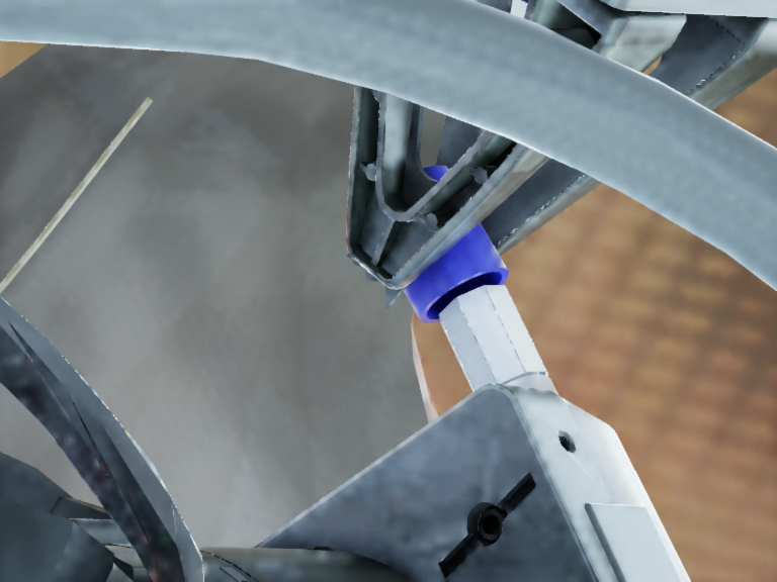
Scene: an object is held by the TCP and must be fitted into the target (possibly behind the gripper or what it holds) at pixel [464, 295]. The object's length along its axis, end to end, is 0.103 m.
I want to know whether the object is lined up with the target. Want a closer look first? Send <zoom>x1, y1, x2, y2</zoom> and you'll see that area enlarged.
<zoom>400, 240, 550, 390</zoom>
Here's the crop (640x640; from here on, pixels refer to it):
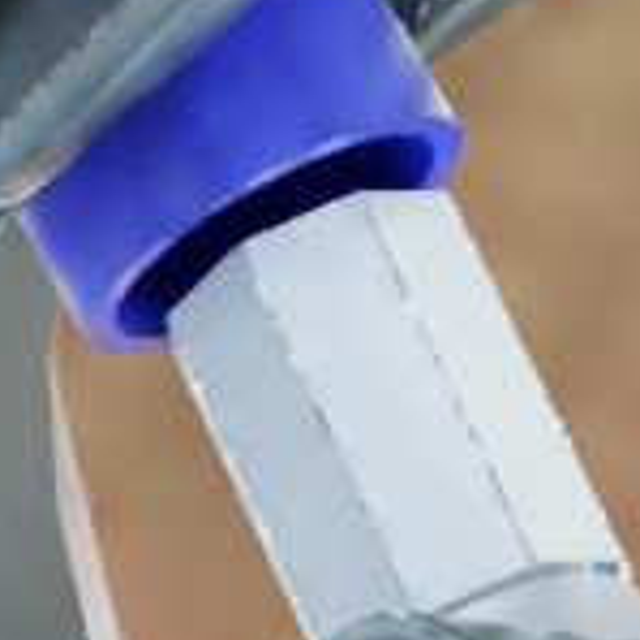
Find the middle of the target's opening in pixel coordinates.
[273, 235]
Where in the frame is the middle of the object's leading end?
[312, 278]
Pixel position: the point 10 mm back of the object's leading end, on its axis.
[410, 479]
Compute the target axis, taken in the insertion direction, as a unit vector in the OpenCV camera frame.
[-0.47, -0.84, 0.29]
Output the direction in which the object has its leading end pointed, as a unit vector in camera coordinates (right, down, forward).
[-0.39, -0.82, 0.42]
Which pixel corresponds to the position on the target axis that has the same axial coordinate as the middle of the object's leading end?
[296, 276]
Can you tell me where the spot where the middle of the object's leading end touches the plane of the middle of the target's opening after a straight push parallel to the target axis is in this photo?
[289, 238]
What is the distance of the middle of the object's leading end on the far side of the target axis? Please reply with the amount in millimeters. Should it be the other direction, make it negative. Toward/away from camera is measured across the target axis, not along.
1.5
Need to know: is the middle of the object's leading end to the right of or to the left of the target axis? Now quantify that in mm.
right, 0.5 mm
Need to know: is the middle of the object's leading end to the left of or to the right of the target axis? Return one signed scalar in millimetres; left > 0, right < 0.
-0.5
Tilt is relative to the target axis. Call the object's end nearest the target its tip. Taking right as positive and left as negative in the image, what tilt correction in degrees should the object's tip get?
-3.3°
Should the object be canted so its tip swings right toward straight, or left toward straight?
Left
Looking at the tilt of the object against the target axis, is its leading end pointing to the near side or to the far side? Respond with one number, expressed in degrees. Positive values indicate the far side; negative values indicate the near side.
7.7
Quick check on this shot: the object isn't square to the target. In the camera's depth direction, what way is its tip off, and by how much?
Away from the camera, 7.7°
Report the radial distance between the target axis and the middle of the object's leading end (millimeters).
1.6 mm
